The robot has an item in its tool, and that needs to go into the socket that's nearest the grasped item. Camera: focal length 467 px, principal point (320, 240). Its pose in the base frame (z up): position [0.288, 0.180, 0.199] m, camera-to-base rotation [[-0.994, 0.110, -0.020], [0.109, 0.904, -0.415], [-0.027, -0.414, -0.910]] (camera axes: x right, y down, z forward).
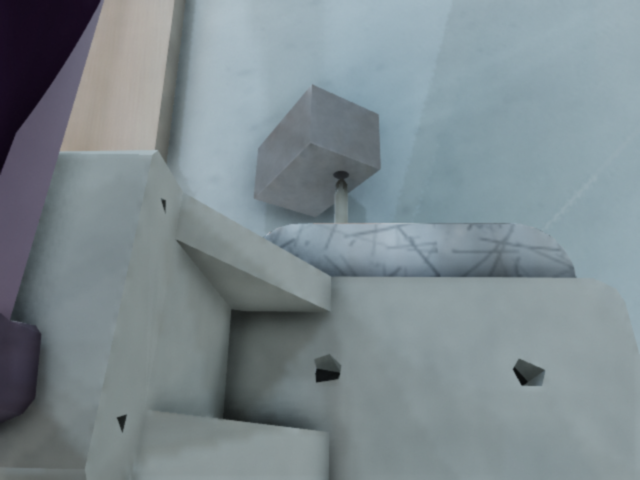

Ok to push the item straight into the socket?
Yes. It's lined up and straight, so slide it straight in.
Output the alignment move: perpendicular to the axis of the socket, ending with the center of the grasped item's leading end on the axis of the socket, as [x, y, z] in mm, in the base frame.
[0.1, 0.0, -0.3]
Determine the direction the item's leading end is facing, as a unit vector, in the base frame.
[-0.13, -0.99, -0.03]
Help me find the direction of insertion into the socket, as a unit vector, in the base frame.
[-0.13, -0.99, 0.00]
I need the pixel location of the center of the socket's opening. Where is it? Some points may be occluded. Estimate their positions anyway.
(341, 175)
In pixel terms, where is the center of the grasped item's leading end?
(341, 179)
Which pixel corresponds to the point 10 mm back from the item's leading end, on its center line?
(341, 200)
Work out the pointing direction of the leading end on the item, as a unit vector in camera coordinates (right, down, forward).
[0.03, -0.90, 0.44]
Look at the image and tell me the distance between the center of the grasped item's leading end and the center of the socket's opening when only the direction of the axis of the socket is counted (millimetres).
2 mm
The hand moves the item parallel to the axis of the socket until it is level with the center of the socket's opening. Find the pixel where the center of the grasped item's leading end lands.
(341, 174)
